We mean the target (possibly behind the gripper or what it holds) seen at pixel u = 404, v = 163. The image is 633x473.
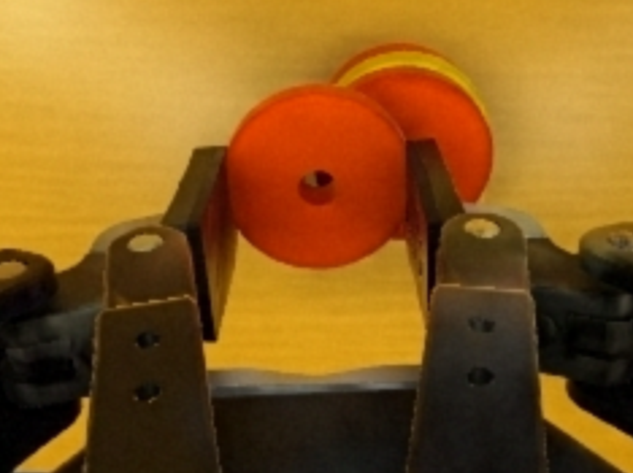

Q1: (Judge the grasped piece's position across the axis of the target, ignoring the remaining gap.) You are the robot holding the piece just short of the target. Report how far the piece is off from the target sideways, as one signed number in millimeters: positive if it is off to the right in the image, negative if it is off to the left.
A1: -17.8 mm
